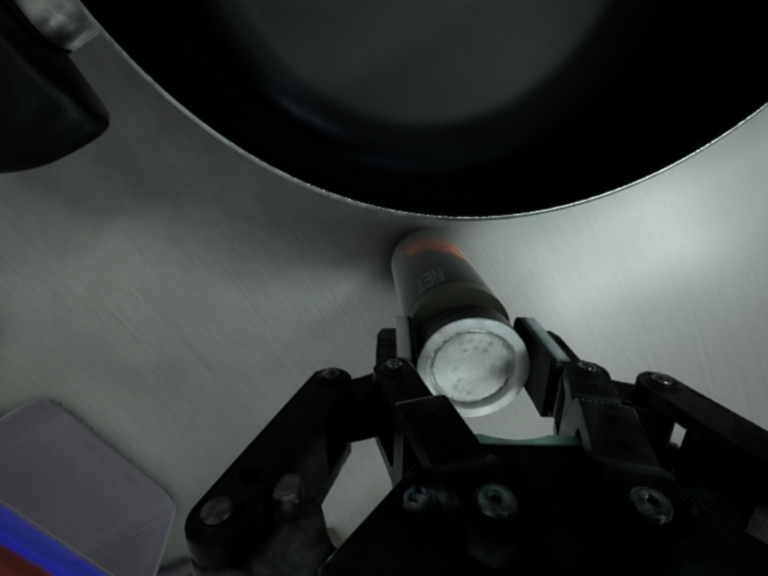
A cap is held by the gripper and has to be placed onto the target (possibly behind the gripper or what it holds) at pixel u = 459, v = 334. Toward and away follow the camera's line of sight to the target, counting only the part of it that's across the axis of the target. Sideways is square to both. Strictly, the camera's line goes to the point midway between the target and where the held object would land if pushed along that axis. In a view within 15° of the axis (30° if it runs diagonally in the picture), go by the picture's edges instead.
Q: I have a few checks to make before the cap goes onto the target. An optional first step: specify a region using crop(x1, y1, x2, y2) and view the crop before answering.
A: crop(350, 240, 550, 440)
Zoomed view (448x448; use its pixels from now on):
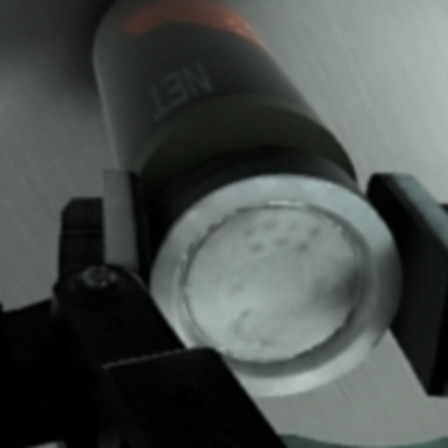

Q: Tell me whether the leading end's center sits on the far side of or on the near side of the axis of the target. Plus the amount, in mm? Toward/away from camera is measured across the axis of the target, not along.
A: far side, 5 mm

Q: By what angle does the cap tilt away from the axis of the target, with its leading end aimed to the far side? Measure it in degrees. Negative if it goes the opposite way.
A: +2

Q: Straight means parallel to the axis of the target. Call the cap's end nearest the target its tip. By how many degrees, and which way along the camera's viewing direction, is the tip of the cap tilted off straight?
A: 2° away from the camera

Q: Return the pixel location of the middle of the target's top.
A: (244, 212)

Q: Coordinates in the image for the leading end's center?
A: (258, 252)

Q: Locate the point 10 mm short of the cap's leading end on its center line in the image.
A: (270, 283)

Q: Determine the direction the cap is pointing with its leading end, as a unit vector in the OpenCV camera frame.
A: [-0.01, -0.35, 0.94]

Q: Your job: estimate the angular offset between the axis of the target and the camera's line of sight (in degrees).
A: 31°

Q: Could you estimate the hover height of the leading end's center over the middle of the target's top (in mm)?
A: 5 mm

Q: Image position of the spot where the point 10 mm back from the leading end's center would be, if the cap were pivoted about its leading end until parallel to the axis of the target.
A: (272, 285)

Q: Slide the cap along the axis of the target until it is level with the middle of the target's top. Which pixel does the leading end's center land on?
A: (251, 237)
